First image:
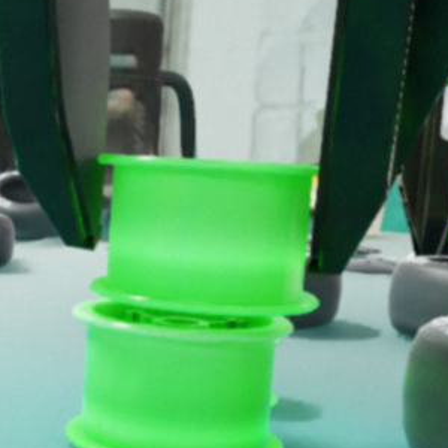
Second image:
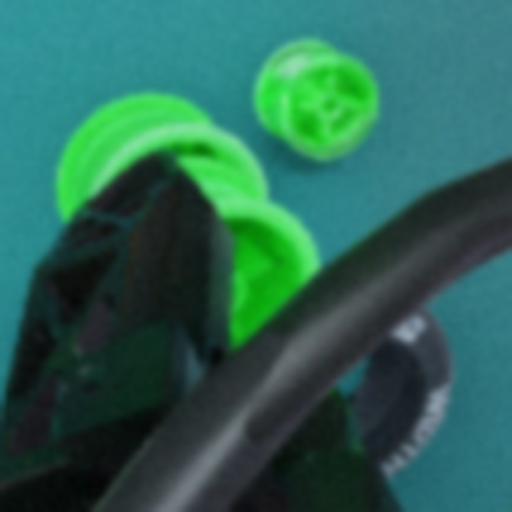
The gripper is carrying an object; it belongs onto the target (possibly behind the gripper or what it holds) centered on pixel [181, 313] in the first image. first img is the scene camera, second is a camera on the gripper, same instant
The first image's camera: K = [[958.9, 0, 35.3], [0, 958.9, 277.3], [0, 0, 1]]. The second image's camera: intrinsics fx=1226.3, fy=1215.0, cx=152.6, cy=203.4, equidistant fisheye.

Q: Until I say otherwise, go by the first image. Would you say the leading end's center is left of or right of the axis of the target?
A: Right
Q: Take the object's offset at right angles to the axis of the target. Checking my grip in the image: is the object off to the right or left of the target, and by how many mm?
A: Right, 3 mm
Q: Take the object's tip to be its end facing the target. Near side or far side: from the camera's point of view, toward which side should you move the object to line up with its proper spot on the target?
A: Far side
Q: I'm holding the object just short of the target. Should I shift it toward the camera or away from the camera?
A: I should shift it away from the camera.
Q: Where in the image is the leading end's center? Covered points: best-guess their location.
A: (201, 297)
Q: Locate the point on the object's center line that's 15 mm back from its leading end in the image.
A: (209, 198)
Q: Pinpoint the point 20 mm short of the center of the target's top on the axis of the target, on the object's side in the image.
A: (190, 184)
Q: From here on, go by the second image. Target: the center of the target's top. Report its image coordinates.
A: (180, 217)
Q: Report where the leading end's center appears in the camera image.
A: (180, 248)
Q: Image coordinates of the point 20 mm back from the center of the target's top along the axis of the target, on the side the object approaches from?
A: (222, 261)
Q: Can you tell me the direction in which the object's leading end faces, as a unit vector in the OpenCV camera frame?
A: [-0.32, -0.36, 0.88]
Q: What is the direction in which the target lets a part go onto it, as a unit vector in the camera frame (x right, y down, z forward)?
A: [-0.32, -0.35, 0.88]
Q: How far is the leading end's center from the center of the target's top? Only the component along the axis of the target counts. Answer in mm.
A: 3 mm
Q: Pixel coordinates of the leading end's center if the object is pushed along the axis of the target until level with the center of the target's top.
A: (174, 241)
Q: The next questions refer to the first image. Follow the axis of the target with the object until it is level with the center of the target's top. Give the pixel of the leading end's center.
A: (200, 317)
